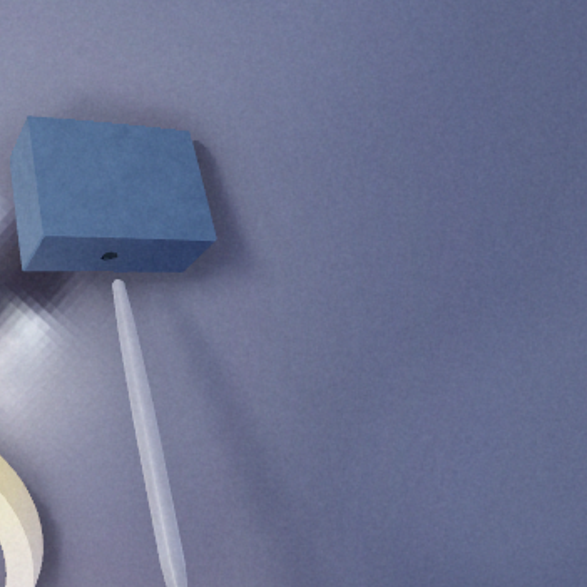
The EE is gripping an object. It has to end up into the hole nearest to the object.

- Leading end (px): (117, 282)
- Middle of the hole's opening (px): (110, 256)
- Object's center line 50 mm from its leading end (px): (149, 447)
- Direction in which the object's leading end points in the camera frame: [-0.17, -0.86, 0.48]
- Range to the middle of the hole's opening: 20.3 cm
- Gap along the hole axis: 9 mm
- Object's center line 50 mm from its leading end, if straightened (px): (148, 456)
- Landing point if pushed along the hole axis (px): (112, 255)
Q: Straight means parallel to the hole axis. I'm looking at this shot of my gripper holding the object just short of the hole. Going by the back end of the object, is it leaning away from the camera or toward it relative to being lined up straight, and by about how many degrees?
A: Toward the camera, 10°
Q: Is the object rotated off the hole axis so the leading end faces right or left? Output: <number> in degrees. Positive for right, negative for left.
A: -1
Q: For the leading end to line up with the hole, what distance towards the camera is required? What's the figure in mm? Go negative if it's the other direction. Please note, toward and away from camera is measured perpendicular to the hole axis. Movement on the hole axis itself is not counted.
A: -1
